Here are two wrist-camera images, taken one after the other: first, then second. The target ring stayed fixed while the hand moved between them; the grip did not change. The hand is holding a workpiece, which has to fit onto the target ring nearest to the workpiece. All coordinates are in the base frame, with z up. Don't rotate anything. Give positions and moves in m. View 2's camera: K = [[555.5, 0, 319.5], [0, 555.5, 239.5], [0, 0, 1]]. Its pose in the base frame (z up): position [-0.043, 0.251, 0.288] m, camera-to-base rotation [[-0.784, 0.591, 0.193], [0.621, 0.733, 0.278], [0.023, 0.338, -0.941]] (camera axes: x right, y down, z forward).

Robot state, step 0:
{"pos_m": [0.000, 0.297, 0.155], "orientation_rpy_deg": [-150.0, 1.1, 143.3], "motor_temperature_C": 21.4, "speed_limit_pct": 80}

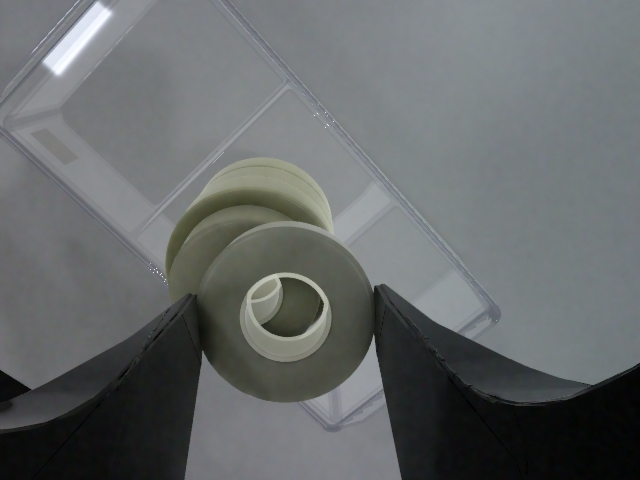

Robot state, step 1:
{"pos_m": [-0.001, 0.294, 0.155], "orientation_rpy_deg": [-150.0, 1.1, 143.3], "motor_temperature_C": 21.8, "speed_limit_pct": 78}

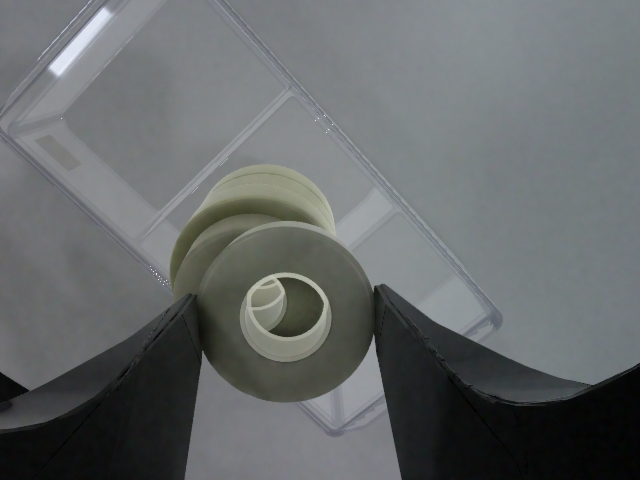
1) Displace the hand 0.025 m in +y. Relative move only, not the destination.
[0.000, 0.025, 0.000]
